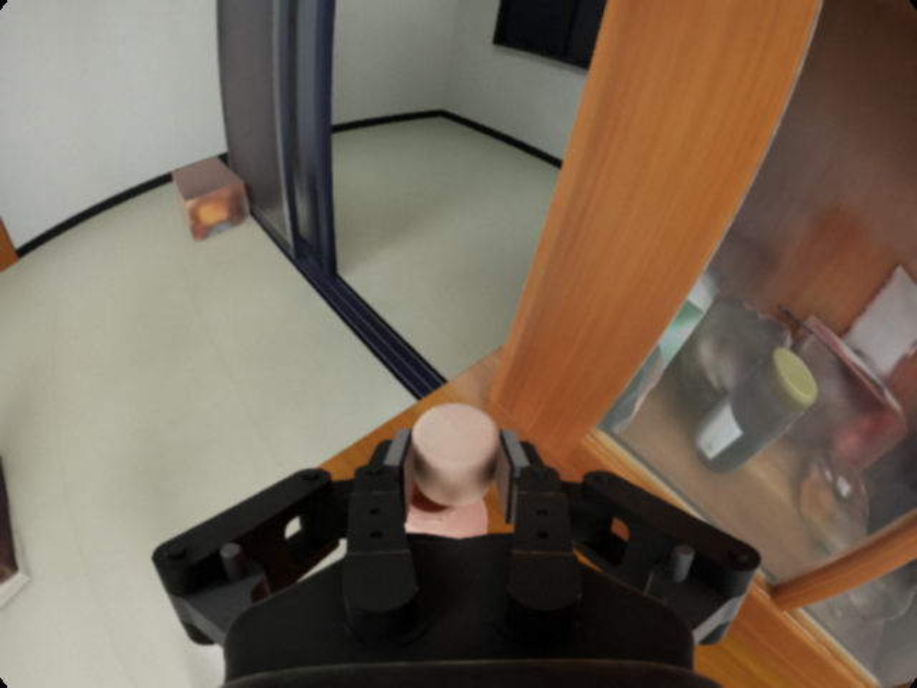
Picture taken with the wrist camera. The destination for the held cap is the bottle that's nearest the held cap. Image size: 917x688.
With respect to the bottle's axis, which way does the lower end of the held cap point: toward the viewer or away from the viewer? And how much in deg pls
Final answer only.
toward, 8 deg

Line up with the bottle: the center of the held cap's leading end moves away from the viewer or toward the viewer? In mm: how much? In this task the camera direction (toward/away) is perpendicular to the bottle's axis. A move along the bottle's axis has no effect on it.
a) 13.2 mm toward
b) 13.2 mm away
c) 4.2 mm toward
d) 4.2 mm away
c

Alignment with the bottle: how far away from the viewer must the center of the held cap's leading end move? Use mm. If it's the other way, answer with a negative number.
-4.2

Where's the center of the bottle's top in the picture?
(431, 484)

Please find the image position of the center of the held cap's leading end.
(454, 472)

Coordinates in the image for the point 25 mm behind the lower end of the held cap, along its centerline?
(456, 436)

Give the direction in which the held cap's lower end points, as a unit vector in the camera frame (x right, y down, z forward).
[-0.03, 0.79, 0.61]

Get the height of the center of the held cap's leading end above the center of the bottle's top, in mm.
10.5 mm

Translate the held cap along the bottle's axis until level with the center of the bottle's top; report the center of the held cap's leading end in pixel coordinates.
(451, 481)

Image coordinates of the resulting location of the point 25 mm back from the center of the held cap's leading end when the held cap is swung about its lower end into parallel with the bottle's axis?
(463, 445)
